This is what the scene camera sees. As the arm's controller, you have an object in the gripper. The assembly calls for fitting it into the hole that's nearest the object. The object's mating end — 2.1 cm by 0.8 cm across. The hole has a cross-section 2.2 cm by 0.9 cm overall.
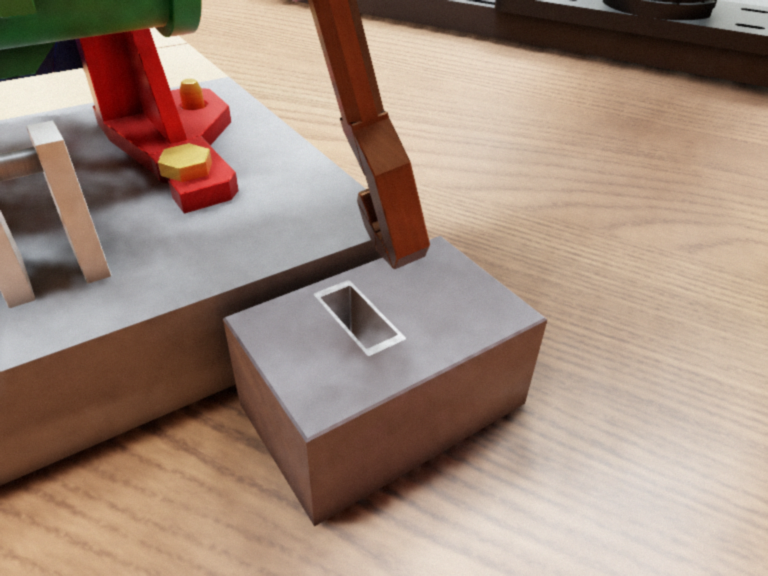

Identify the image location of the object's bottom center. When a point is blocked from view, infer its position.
[400, 254]
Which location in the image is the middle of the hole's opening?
[357, 315]
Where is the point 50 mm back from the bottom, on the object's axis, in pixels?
[339, 25]
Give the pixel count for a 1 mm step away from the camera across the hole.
2.7
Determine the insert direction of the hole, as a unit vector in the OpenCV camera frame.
[-0.02, 0.77, 0.64]
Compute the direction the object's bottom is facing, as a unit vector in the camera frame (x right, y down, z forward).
[0.24, 0.82, 0.52]
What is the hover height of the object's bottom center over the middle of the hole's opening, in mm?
17.9 mm
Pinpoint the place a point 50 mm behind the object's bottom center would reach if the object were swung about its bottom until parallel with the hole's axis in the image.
[412, 24]
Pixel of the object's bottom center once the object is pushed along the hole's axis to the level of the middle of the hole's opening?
[397, 312]
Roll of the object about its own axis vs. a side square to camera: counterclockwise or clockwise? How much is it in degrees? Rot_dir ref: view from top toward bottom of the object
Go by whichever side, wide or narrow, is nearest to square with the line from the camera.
counterclockwise, 16 degrees
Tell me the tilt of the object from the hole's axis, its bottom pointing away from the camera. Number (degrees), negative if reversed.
-7
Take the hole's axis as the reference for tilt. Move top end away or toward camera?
toward
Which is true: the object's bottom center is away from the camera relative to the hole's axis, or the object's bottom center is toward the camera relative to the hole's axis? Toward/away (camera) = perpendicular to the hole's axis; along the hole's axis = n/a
away
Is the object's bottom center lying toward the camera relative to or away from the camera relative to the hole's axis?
away
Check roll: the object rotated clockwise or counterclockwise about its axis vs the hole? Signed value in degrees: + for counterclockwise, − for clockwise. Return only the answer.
-11
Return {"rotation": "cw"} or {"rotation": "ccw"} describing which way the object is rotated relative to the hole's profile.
{"rotation": "cw"}
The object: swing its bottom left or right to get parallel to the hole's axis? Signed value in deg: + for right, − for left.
-15
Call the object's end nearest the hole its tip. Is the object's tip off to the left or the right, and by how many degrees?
The right, 15°
